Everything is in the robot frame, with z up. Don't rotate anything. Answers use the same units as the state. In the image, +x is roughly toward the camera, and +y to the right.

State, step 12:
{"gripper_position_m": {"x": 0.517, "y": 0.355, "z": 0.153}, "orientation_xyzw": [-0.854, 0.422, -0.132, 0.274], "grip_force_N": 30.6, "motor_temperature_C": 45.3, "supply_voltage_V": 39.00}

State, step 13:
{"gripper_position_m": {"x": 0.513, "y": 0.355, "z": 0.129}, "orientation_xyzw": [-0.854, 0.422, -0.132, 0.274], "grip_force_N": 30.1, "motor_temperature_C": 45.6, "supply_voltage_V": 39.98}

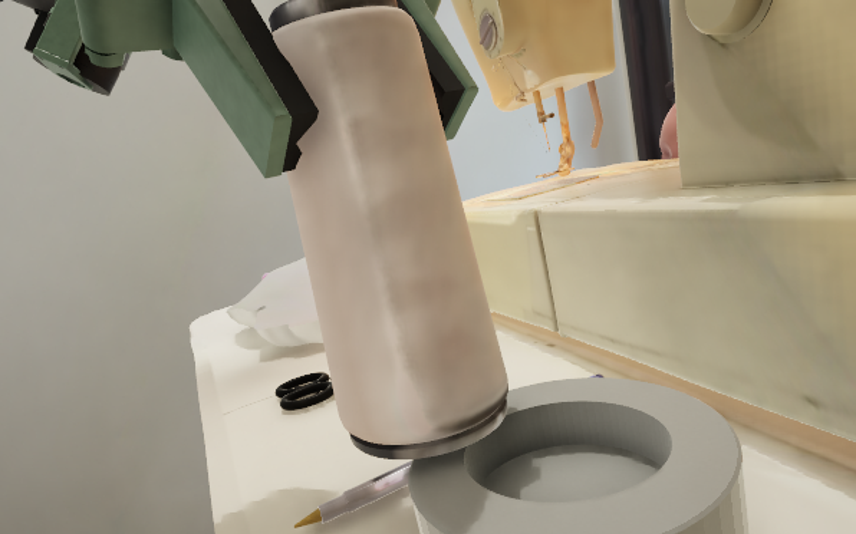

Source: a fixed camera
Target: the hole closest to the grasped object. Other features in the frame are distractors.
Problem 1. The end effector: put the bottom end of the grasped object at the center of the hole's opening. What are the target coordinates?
{"x": 0.538, "y": 0.395, "z": 0.126}
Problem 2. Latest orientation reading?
[-0.854, 0.422, -0.132, 0.274]
